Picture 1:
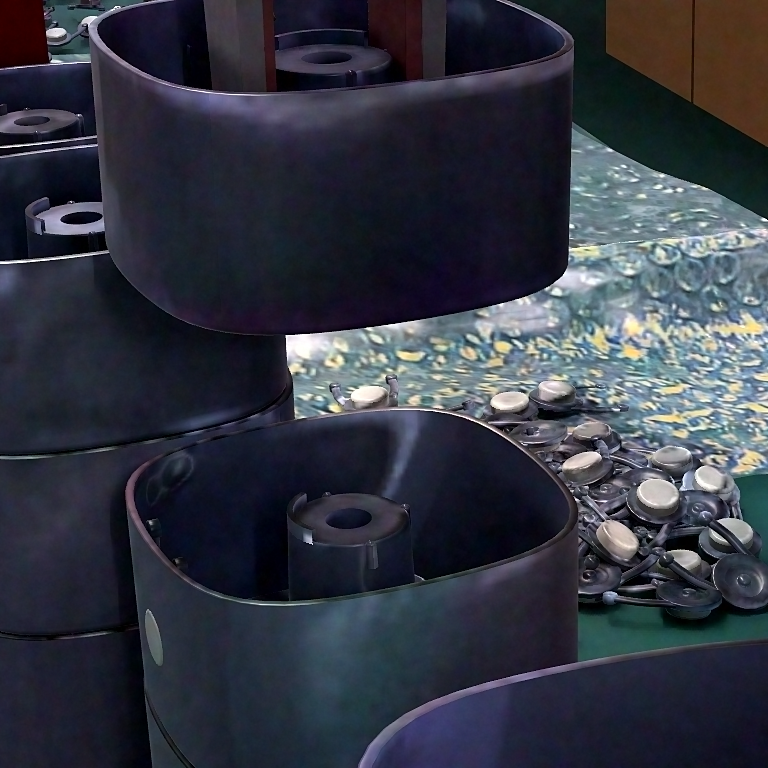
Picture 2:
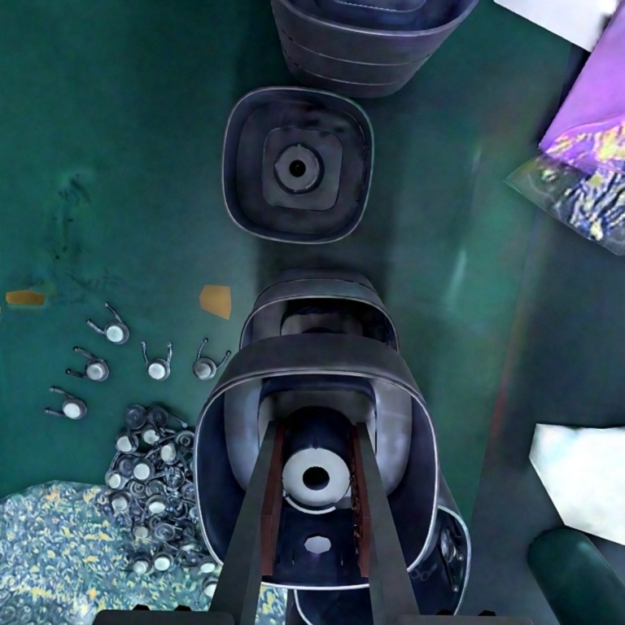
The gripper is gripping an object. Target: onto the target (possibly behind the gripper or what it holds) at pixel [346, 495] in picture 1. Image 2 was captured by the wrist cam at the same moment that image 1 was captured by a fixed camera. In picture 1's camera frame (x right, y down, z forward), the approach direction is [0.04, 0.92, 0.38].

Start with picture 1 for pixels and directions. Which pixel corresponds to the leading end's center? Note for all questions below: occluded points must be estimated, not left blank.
[332, 253]
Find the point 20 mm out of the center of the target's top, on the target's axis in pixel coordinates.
[341, 401]
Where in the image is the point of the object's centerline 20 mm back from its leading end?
[329, 151]
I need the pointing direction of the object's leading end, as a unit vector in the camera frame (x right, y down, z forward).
[0.02, 0.92, 0.38]
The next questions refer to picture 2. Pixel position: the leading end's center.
[317, 426]
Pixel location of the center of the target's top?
[319, 372]
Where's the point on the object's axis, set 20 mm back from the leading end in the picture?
[316, 451]
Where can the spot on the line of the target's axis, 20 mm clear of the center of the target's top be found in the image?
[319, 388]
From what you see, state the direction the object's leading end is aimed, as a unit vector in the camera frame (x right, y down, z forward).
[0.03, -0.25, 0.97]
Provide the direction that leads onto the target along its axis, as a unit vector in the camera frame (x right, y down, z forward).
[0.01, -0.26, 0.97]
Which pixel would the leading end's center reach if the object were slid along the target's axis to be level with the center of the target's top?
[317, 380]
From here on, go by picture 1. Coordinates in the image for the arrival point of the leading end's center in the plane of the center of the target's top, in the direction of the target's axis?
[344, 485]
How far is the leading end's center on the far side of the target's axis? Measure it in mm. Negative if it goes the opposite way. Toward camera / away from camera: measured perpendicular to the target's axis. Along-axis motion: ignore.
+4.5
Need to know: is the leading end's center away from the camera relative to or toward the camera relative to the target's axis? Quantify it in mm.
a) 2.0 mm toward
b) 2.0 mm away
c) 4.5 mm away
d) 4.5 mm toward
c
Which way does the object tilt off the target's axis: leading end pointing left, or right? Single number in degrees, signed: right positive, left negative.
-1
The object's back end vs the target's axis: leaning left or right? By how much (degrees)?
1 deg right
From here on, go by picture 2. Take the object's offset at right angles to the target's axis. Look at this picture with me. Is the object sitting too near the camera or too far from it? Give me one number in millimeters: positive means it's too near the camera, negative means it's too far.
-4.3 mm
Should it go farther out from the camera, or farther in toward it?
Farther in toward the camera, 4.3 mm.
